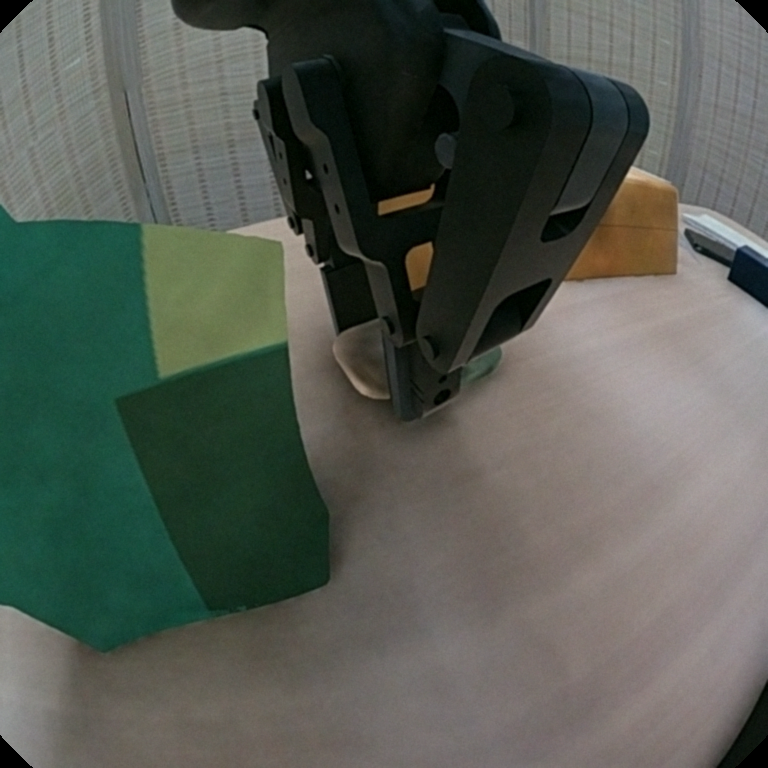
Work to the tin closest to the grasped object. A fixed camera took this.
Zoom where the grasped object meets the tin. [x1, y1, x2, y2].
[170, 180, 490, 500]
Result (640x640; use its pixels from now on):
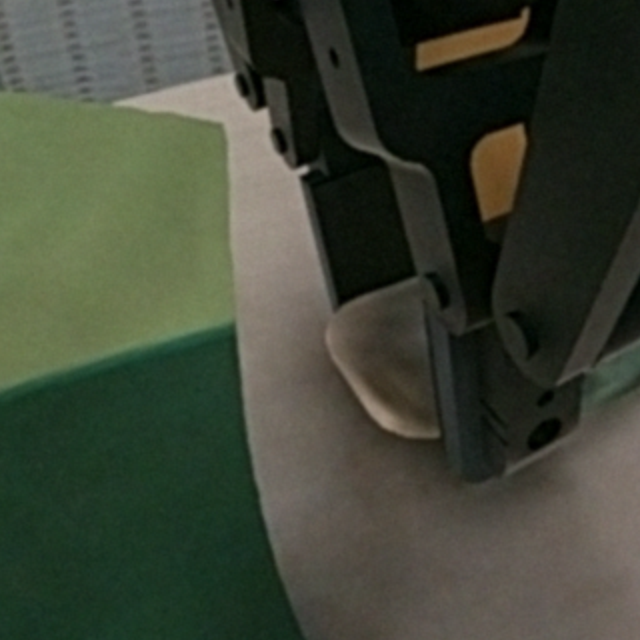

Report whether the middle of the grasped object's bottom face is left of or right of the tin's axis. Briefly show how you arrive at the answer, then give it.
Bottom at (474, 337), tin at (528, 338)
Gap along the axis ≈ 5.4 mm
Pushed straight on, it lands at (474, 358)
Its miss has a component of 53.2 px left
Scale that way ≈ 4.98 px/mm
Offset = 53.2 / 4.98 = 10.7 mm
So: Left

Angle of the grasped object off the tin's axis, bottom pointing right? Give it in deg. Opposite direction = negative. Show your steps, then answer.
Bottom at (474, 337)
10 mm back along its center line: (475, 295)
If it were straight, that would be at (474, 295)
The difference has a component of 0.5 px right
At about 5.45 px/mm, that's 0.5 / 5.45 = 0.1 mm
Its rear end leans asin(0.1 / 10) = 1° that way, so its bottom points left
So: -1

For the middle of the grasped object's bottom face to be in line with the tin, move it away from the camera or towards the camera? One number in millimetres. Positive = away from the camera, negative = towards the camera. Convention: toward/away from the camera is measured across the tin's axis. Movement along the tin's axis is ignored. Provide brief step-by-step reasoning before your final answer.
Bottom at (474, 337), tin at (528, 338)
Gap along the axis ≈ 5.4 mm
Pushed straight on, it lands at (474, 358)
Its miss has a component of 22.4 px towards the camera
Scale that way ≈ 3.2 px/mm
Offset = 22.4 / 3.2 = 7.0 mm
So: 7.0

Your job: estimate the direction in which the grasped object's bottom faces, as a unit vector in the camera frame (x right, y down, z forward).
[0.04, 0.70, 0.71]

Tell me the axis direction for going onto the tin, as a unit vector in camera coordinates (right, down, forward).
[0.04, 0.71, 0.70]
